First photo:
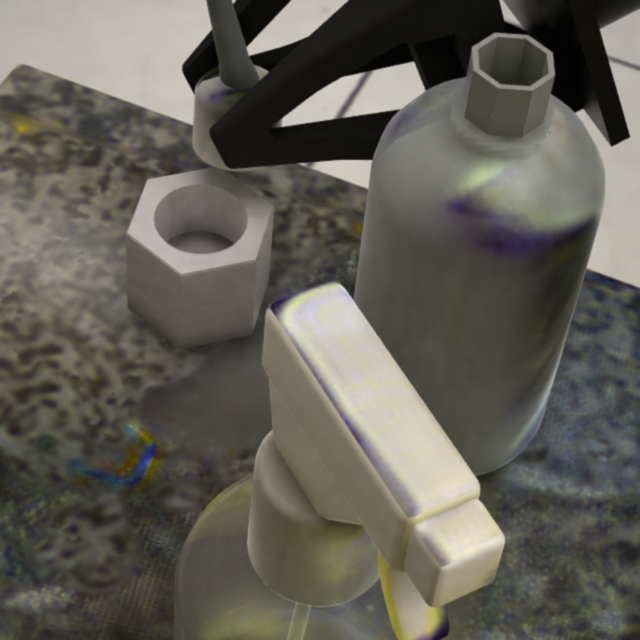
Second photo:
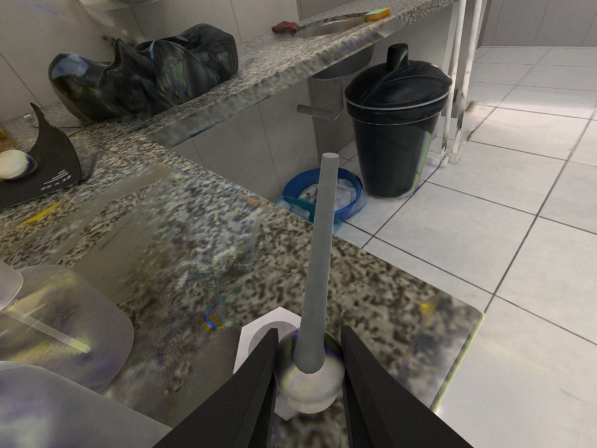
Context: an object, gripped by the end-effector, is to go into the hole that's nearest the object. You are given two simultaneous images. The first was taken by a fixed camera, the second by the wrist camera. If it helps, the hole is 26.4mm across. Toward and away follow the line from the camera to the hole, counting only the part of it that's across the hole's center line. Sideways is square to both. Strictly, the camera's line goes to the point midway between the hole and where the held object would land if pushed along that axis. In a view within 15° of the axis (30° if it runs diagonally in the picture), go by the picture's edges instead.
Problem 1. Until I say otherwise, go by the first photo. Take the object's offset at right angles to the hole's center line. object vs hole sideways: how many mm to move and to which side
9.3 mm, left
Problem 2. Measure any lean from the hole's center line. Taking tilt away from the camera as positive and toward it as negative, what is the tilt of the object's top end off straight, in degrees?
+9.1°
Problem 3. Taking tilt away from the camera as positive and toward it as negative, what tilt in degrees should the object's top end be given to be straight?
-9.1°
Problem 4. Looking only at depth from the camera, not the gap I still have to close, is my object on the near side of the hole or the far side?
It's on the far side.
